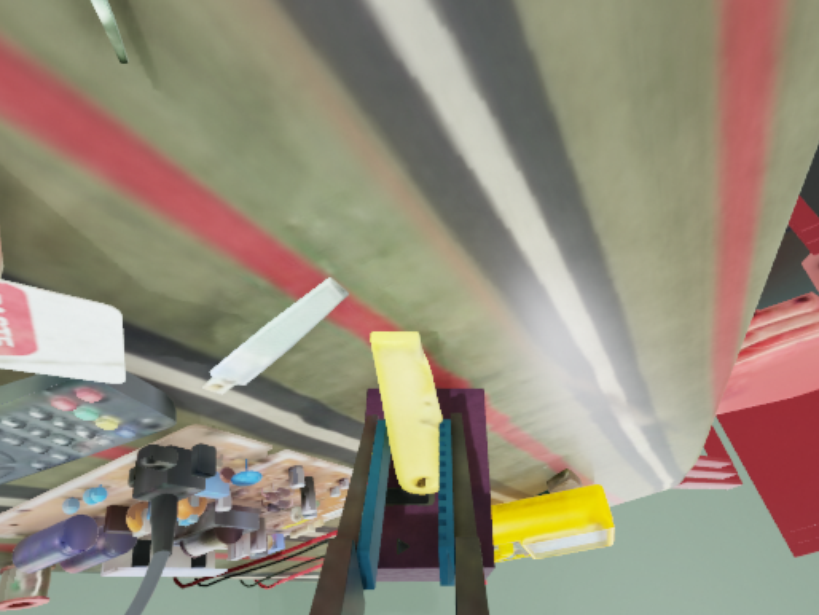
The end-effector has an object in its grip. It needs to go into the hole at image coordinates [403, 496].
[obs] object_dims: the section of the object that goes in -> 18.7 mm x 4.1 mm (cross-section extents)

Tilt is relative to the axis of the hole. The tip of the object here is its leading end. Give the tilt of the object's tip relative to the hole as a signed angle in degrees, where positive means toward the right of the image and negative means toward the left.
+4.3°

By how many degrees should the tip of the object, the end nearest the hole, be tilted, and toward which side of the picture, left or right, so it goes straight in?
4.3° to the left

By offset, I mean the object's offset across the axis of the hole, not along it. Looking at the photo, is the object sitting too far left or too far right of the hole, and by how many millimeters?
Too far right, 8.6 mm

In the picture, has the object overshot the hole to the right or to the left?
It has overshot to the right.

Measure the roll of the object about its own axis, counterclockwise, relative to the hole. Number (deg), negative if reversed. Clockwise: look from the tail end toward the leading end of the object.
1.2

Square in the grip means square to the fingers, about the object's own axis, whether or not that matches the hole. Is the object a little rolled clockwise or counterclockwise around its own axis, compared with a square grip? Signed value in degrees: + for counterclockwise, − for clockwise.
1.0

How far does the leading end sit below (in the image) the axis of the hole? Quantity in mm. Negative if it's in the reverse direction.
-0.7

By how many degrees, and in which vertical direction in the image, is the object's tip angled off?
11.6° down

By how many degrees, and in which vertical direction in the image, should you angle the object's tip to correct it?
11.6° up

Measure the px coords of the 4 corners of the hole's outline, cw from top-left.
[378, 489], [429, 488], [429, 504], [377, 504]

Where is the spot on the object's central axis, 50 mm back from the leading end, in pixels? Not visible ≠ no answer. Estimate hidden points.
[411, 417]

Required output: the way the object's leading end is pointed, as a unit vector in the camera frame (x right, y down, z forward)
[0.06, 0.69, 0.72]

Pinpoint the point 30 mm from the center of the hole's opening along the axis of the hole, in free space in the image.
[399, 474]

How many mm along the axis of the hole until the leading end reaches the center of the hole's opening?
Can't tell exactly from nearly end-on: roughly 0 to 19 mm. A side view would settle it.

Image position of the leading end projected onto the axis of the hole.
[402, 492]

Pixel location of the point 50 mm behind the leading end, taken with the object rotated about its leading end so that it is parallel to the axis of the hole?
[422, 447]

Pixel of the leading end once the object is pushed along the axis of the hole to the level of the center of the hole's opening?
[424, 494]
